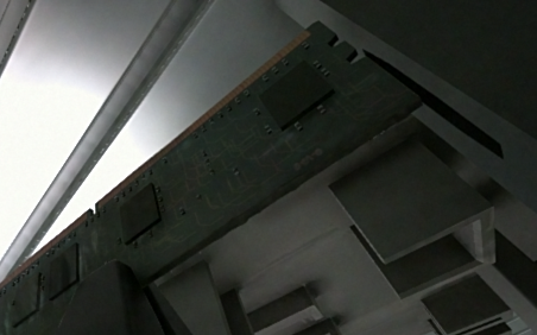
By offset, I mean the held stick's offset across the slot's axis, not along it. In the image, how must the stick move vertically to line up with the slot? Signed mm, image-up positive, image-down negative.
-10.0 mm
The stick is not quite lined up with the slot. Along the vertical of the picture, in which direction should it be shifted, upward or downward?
Downward
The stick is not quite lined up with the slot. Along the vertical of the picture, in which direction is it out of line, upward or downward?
Upward
